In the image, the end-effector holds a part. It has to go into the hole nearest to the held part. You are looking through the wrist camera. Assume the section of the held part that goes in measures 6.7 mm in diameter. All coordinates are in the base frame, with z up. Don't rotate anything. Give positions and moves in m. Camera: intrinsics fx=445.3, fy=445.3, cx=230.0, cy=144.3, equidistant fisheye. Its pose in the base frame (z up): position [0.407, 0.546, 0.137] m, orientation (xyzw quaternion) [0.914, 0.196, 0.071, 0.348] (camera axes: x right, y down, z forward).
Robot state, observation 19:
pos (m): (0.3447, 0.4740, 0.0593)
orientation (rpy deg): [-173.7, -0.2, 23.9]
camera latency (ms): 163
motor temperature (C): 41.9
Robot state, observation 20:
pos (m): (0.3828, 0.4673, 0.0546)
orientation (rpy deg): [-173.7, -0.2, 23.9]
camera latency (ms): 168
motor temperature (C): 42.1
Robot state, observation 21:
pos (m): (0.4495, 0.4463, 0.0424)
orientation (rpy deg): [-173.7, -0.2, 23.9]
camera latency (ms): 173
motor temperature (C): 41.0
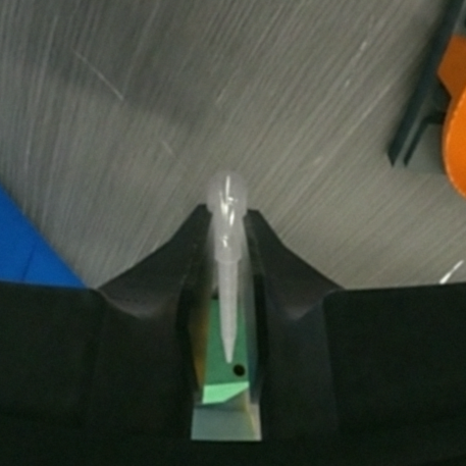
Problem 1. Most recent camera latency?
173 ms
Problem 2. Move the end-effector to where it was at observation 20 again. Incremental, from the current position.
(-0.0667, 0.0210, 0.0122)
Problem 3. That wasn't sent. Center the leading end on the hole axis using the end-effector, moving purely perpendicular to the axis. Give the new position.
(0.4569, 0.4463, 0.0467)
